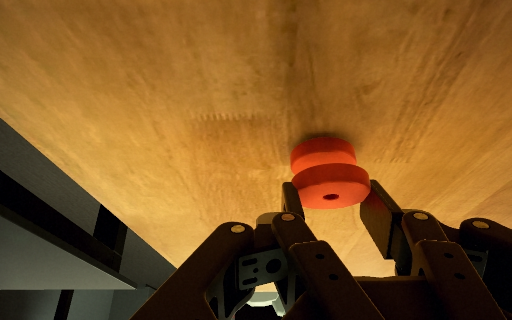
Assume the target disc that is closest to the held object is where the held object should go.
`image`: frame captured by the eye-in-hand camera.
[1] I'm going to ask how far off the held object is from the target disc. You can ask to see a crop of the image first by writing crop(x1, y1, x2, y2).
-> crop(230, 50, 390, 210)
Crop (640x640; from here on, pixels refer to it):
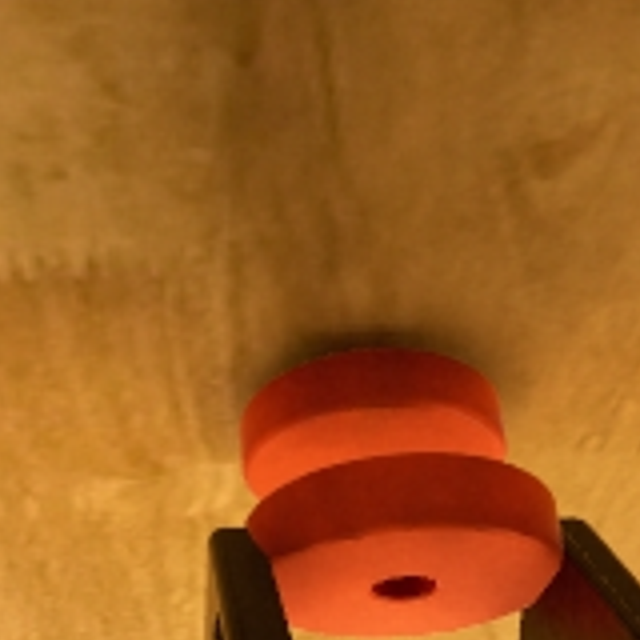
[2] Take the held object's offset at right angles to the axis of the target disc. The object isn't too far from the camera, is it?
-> No, it isn't.
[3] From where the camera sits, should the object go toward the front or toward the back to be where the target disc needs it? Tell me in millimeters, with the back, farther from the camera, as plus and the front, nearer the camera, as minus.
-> +22 mm
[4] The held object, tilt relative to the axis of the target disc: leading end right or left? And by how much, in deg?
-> 0°
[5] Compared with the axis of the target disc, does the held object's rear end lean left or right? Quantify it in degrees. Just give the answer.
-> 0°
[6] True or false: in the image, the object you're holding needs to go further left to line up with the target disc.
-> True
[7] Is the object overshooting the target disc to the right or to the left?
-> right
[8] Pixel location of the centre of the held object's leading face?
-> [395, 516]
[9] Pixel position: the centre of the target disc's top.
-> [373, 472]
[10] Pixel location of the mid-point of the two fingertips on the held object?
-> [388, 588]
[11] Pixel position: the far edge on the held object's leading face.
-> [401, 572]
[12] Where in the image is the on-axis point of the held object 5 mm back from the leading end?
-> [400, 554]
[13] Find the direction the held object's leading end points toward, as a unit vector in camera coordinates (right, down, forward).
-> [-0.01, -0.89, 0.46]
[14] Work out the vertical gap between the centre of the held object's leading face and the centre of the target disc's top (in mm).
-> 18 mm
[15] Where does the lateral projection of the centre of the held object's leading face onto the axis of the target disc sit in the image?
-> [386, 588]
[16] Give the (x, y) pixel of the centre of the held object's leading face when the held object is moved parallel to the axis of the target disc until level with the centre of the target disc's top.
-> [380, 392]
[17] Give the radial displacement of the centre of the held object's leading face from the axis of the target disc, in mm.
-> 22 mm
